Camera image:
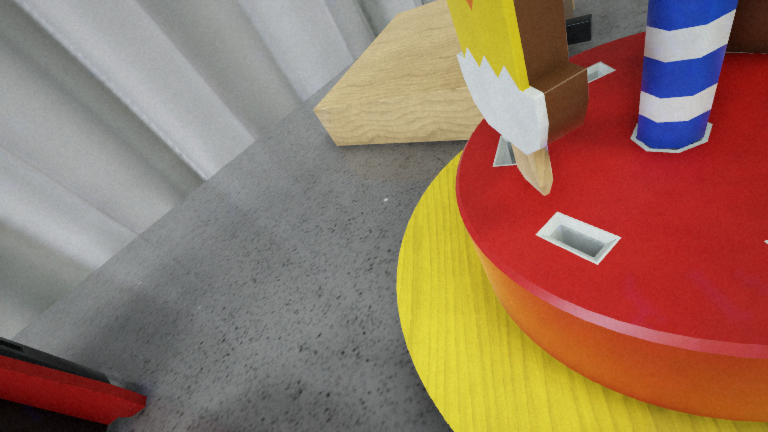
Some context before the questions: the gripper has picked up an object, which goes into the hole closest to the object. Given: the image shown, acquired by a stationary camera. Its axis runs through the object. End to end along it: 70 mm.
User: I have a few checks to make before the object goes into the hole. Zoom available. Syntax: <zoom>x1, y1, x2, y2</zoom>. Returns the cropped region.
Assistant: <zoom>440, 0, 720, 280</zoom>
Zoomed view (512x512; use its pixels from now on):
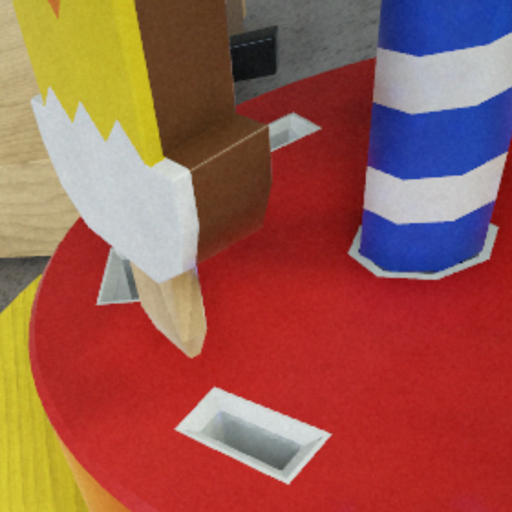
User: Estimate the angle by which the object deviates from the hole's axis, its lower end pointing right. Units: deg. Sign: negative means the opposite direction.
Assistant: 1
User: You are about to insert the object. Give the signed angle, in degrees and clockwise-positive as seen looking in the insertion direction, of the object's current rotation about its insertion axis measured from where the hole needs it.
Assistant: +21°
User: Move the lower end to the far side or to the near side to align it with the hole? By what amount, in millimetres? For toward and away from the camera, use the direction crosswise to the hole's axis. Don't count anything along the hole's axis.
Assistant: near side, 7.8 mm
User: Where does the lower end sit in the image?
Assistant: [177, 340]
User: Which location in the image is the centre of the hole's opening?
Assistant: [248, 431]
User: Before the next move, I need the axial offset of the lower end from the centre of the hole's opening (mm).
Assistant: 9.2 mm
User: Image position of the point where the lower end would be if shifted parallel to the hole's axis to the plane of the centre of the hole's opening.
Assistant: [187, 389]
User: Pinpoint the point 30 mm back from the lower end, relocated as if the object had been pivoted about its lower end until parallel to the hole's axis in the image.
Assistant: [132, 107]
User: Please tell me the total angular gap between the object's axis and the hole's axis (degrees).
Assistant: 1°
